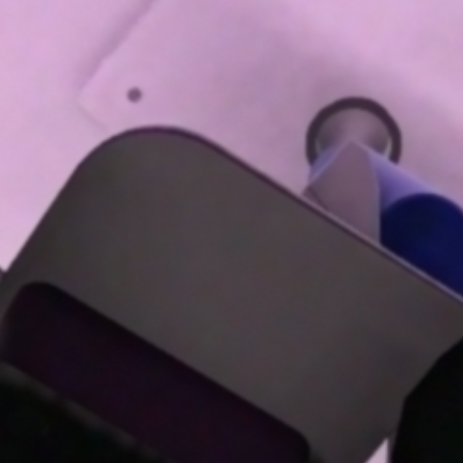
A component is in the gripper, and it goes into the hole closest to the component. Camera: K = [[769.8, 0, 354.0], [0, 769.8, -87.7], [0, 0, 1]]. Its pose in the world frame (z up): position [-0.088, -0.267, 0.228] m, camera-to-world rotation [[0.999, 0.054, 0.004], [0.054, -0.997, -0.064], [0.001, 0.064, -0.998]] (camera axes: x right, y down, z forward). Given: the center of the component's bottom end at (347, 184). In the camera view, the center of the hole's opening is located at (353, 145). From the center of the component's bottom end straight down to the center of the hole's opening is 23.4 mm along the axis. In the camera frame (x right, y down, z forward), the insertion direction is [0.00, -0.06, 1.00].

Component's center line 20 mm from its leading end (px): (371, 206)
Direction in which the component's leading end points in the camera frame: [-0.21, 0.15, 0.97]

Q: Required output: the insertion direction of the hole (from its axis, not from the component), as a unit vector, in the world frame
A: [0.00, 0.00, -1.00]

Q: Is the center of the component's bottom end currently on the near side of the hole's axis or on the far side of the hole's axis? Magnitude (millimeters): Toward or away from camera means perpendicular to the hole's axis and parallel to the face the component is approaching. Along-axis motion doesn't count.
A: 1 mm to the near side

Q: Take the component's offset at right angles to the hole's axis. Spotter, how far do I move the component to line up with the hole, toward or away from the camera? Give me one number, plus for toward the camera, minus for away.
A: -1 mm

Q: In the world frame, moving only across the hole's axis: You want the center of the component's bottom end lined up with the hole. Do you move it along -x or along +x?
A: +x

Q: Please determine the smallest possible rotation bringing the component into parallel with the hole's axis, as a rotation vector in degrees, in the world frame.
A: [13, -11, 0]

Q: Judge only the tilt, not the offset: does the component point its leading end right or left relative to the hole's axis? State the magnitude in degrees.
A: 12 degrees left

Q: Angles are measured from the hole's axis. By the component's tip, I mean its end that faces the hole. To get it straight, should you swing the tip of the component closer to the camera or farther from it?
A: closer

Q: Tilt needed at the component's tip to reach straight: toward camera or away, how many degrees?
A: Toward, 12°
